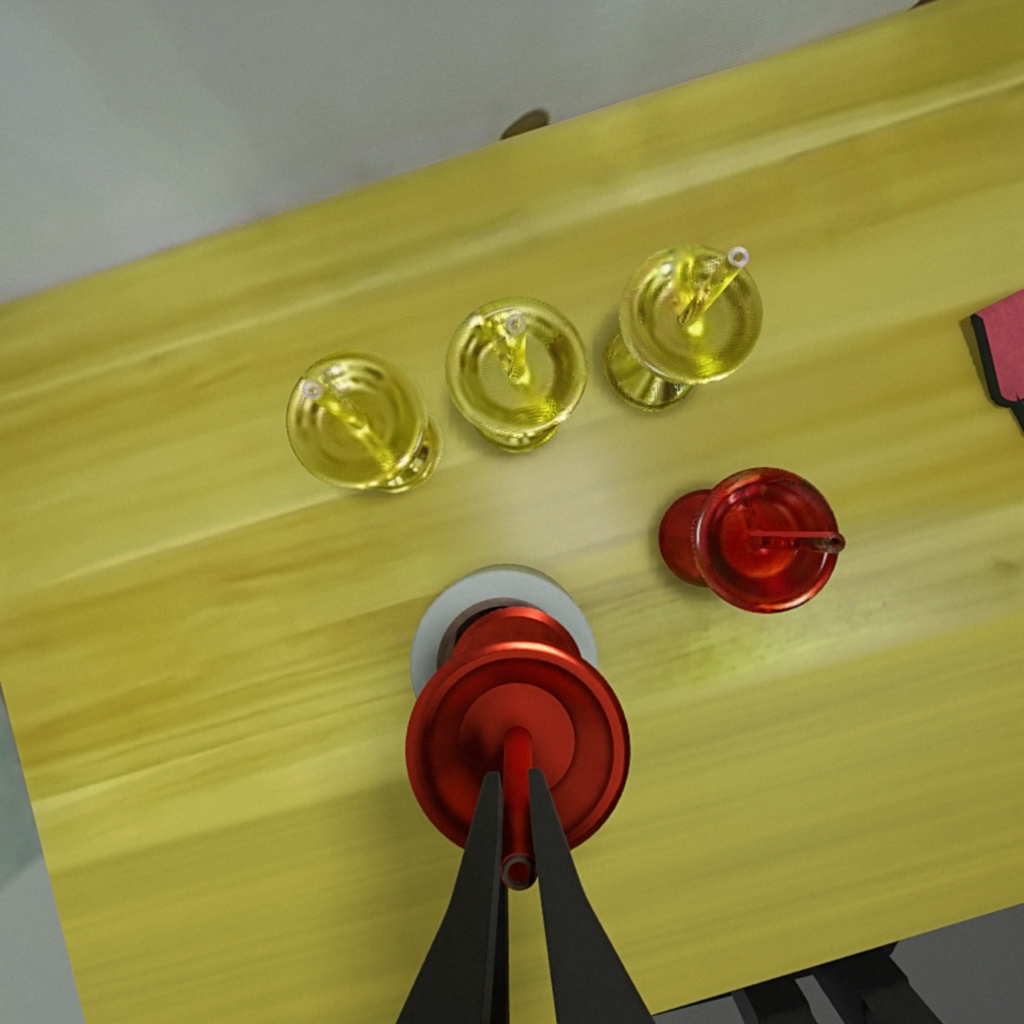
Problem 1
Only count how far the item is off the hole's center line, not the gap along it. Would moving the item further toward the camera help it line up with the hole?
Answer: No
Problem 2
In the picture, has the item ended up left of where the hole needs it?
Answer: No
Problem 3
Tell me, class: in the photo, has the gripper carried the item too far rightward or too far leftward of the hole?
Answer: It has carried it too far rightward.
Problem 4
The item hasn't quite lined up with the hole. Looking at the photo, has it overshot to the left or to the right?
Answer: It has overshot to the right.
